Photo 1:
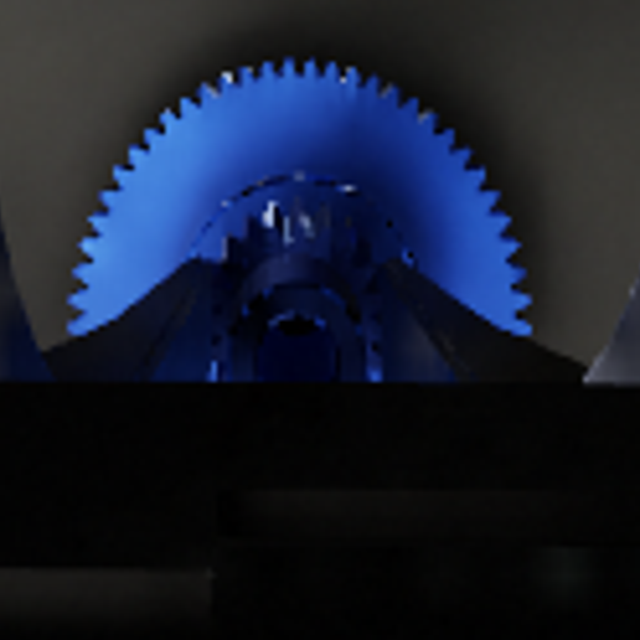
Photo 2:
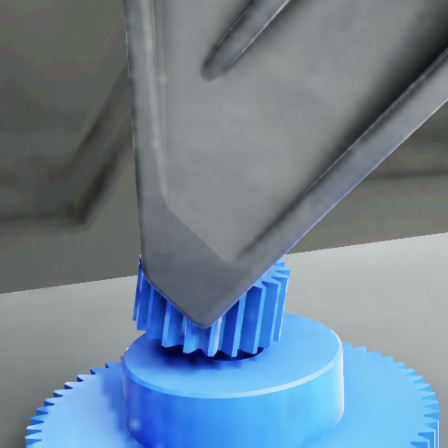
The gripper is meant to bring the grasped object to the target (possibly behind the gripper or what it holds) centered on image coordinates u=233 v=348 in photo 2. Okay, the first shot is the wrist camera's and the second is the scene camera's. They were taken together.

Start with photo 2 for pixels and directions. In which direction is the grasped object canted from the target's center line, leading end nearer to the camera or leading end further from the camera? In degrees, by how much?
Further, 2 degrees
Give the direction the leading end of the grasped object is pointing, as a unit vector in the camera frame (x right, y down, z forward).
[-0.16, 0.96, 0.23]
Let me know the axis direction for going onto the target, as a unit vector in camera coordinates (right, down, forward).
[0.02, 0.97, 0.23]
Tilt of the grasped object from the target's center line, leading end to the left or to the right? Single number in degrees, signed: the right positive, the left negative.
-10
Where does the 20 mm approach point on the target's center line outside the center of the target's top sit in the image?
(226,223)
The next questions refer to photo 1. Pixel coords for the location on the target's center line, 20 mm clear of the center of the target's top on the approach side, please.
(299,357)
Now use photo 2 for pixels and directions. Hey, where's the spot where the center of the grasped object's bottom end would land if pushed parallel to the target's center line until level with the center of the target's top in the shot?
(208,349)
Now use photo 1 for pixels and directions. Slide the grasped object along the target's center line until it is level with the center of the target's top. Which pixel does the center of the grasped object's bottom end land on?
(294,293)
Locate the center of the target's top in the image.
(299,327)
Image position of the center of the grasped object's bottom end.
(294,297)
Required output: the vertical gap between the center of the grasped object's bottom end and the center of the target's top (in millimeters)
4 mm
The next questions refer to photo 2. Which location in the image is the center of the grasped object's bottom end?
(207,325)
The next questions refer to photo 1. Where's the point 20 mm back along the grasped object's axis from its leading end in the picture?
(296,361)
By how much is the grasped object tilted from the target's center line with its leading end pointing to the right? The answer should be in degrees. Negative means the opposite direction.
-1
